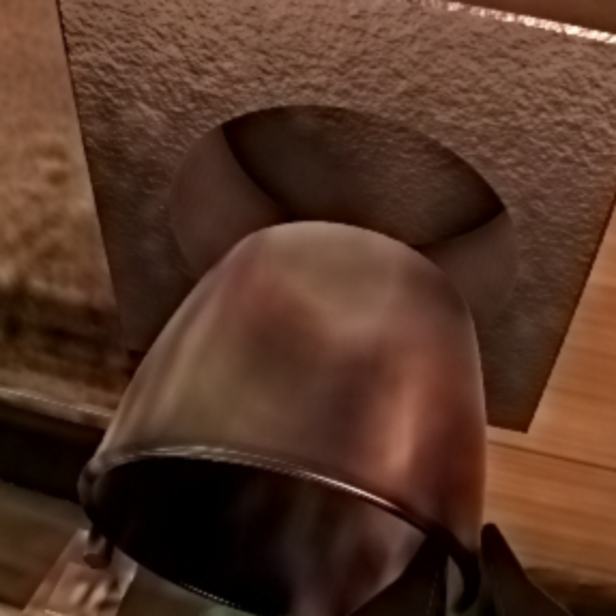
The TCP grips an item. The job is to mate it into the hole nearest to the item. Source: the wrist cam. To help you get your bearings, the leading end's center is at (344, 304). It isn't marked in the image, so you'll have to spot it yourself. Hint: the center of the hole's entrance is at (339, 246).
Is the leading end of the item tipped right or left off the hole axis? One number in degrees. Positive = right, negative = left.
0

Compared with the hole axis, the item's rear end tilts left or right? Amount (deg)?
0 degrees

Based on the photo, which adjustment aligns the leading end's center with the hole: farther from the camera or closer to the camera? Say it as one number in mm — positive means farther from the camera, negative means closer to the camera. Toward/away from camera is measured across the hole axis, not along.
-11.3

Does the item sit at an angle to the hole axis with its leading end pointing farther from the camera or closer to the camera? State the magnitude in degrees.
1 degree closer

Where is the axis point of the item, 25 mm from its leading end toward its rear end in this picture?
(316, 405)

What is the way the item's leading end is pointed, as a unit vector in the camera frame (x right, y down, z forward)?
[0.24, -0.79, 0.56]

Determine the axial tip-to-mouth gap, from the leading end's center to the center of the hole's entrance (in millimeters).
5.1

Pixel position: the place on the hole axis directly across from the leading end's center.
(334, 264)

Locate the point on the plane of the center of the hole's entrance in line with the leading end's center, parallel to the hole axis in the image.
(349, 285)

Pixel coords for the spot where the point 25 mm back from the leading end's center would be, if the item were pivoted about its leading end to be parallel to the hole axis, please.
(316, 404)
